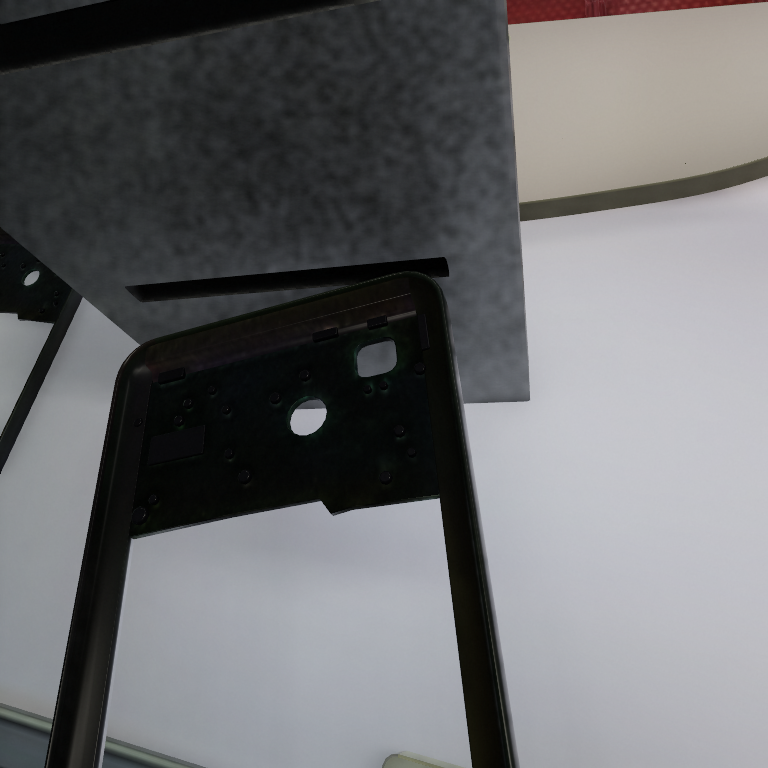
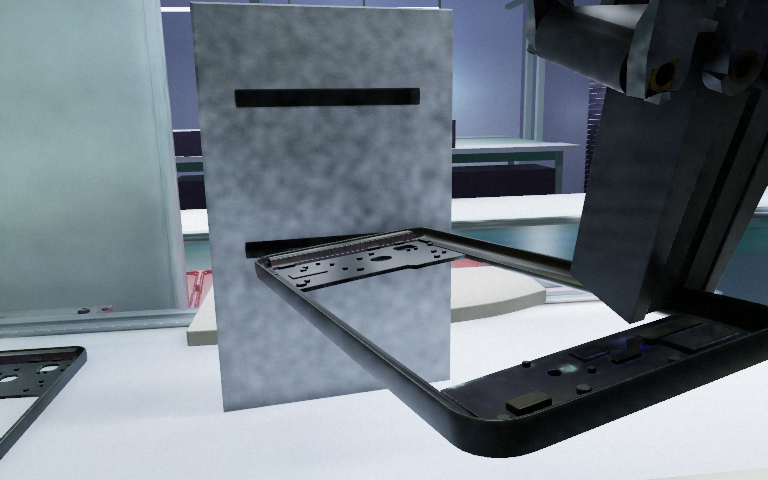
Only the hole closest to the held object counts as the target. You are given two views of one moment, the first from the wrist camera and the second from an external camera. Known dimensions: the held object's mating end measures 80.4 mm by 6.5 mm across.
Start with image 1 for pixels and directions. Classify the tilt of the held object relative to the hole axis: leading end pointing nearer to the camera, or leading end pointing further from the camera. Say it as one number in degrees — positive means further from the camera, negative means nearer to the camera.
+7
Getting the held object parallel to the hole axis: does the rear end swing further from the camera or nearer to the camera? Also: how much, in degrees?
further, 7°
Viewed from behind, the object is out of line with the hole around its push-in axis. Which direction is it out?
Counterclockwise
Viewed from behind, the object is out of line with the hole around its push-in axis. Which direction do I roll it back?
Clockwise
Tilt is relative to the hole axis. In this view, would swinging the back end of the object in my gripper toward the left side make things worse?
No
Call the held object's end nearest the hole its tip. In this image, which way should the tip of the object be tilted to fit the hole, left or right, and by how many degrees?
Right, 6 degrees
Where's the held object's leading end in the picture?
(274, 313)
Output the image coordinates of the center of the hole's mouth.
(279, 281)
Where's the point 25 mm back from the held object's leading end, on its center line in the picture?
(272, 407)
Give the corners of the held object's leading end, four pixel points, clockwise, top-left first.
(136, 341), (416, 265), (423, 283), (153, 355)
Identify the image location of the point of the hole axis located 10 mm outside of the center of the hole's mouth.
(273, 317)
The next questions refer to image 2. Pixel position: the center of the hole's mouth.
(336, 243)
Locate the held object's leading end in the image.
(340, 247)
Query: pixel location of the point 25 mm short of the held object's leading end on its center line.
(361, 256)
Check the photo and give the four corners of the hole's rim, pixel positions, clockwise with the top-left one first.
(244, 242), (420, 229), (420, 244), (246, 258)
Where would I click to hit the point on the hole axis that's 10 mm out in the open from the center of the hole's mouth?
(340, 248)
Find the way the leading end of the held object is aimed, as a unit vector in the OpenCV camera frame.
[-0.41, -0.13, 0.90]
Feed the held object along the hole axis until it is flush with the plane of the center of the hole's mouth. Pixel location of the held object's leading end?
(336, 243)
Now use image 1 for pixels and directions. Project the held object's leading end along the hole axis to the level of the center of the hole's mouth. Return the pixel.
(280, 281)
